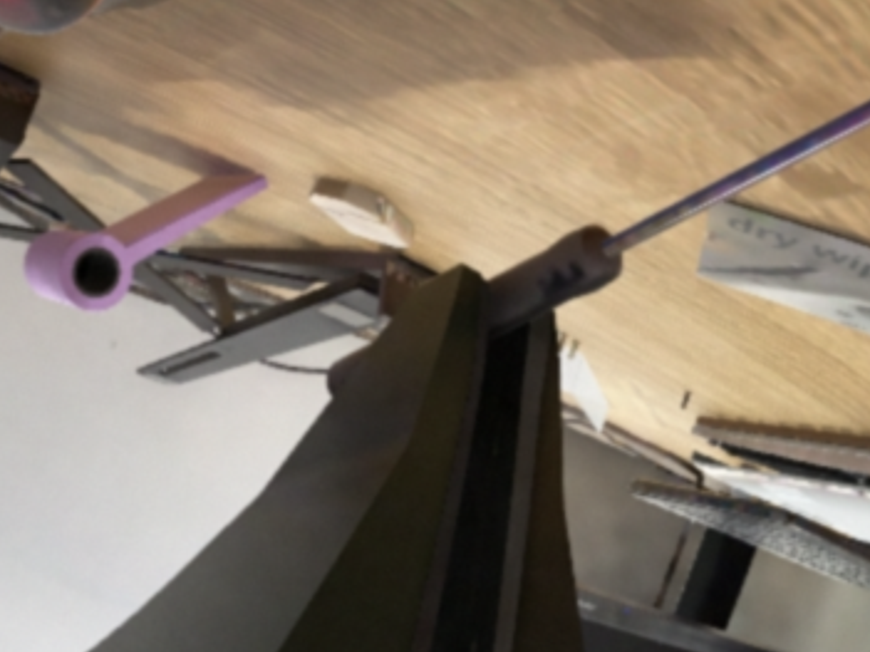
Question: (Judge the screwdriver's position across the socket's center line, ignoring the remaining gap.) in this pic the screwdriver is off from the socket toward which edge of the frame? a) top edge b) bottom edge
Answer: b
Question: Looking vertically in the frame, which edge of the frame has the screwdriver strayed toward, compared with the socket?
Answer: The bottom edge
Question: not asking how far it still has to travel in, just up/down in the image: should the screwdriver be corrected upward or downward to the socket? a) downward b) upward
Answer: b
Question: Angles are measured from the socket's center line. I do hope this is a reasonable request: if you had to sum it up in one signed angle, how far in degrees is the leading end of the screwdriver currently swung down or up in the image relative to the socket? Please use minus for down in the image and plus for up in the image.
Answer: -26°
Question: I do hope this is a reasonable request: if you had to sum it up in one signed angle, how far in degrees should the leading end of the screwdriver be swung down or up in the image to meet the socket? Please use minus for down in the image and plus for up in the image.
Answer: +26°
